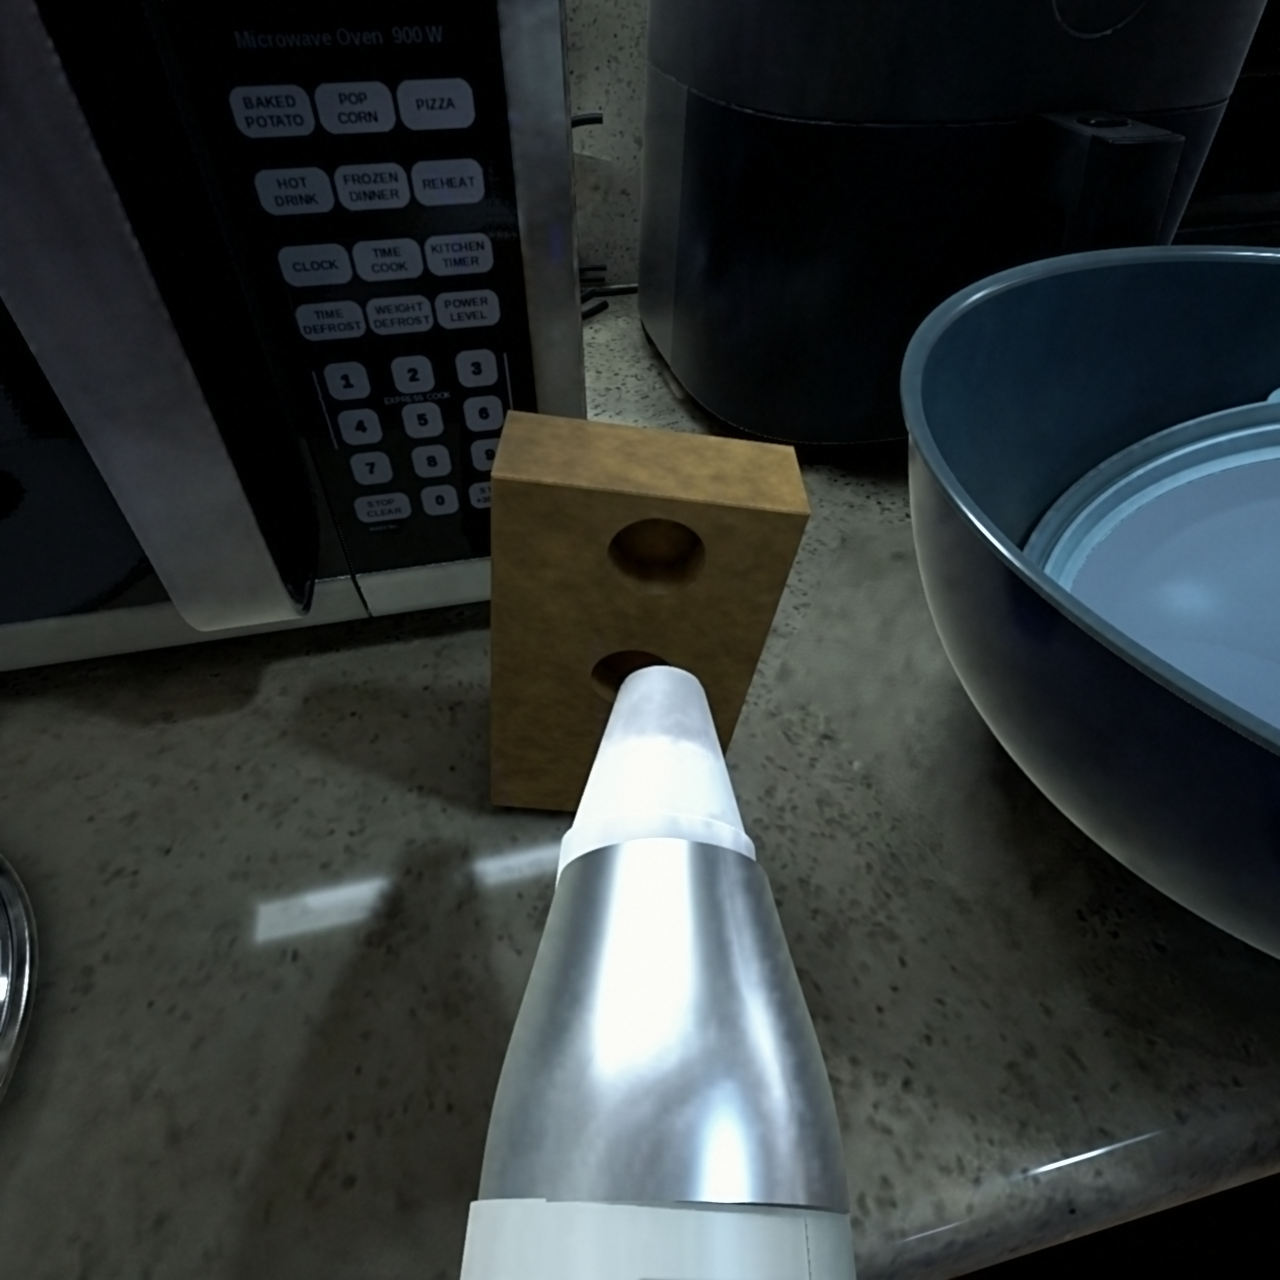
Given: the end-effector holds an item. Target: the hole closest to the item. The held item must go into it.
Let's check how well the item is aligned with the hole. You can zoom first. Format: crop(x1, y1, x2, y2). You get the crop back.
crop(380, 450, 1060, 1130)
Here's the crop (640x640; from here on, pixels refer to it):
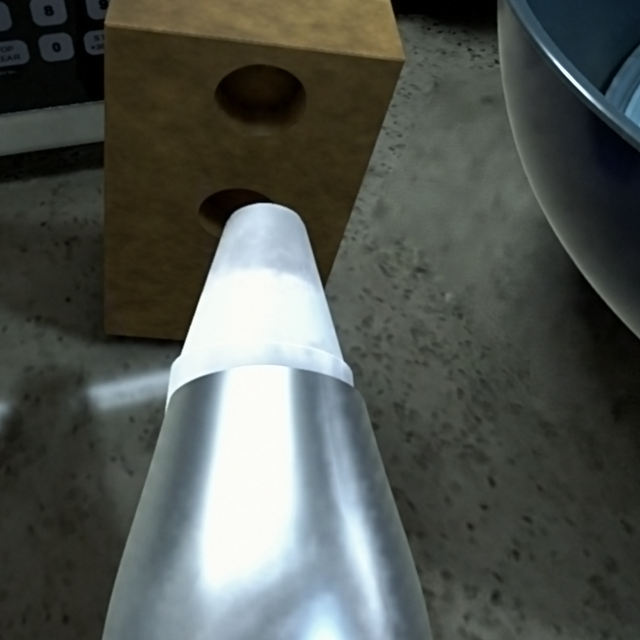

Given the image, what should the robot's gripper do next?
Tilt the item's tail end 7° closer to the camera, pivoting on its leading end. Move the item 0.8 mm left and 11.3 mm closer to the camera. Then slide it straight in.

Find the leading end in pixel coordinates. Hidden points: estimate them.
(265,219)

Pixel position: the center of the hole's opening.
(260,101)

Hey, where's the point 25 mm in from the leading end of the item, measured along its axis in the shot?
(264,316)

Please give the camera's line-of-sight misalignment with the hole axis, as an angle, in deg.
38

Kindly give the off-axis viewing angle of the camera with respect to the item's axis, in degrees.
54

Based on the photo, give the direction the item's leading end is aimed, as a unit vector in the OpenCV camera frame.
[0.03, -0.78, 0.63]

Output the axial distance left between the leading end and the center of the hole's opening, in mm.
29.6

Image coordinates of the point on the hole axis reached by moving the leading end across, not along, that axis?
(261,184)

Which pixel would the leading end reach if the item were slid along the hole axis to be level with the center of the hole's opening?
(264,135)
